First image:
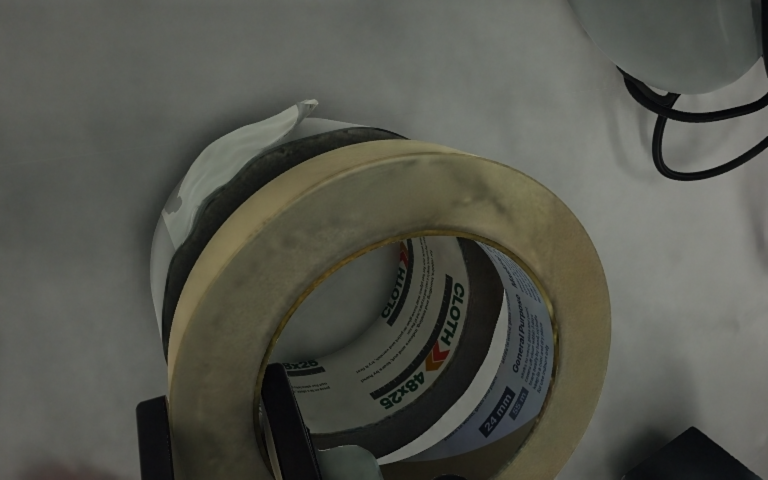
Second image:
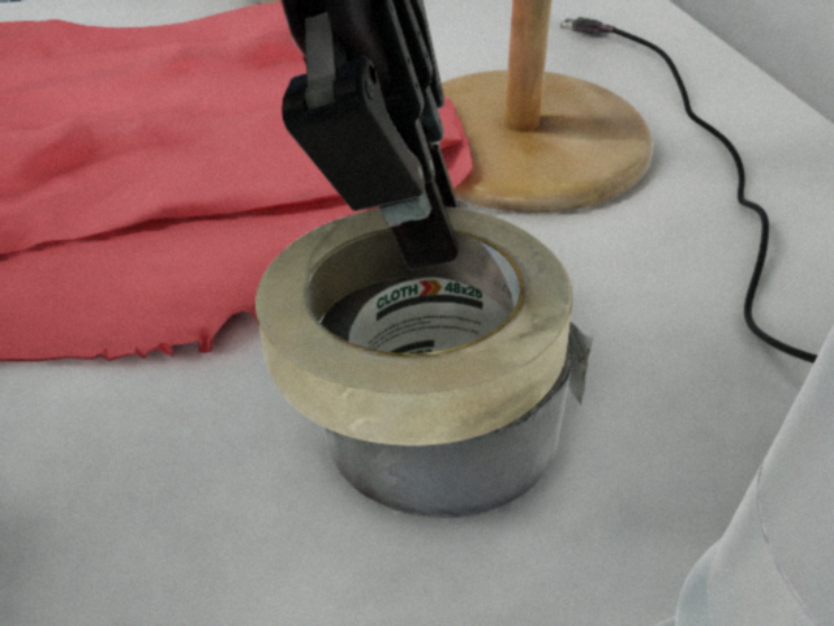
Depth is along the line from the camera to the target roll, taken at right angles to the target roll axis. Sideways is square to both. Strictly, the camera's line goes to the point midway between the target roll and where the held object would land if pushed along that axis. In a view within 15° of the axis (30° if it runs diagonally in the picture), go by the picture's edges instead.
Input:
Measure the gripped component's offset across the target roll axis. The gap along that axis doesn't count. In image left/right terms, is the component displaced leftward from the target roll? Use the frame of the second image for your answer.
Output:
Yes
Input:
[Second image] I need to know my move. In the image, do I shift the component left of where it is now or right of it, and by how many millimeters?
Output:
Right of it, 11 mm
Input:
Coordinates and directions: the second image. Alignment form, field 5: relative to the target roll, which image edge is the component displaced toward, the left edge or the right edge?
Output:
Left edge
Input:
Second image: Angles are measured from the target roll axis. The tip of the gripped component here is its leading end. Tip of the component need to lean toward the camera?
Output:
No
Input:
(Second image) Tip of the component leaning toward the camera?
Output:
Yes
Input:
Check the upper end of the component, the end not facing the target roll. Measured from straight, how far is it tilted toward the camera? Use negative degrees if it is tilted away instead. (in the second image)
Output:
-4°
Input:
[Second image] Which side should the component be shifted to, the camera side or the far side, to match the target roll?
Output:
The far side, 5 mm.
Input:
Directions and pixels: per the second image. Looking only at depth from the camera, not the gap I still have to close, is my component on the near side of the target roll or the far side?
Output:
It's on the near side.
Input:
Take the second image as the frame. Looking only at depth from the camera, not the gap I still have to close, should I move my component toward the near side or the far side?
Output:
Toward the far side.
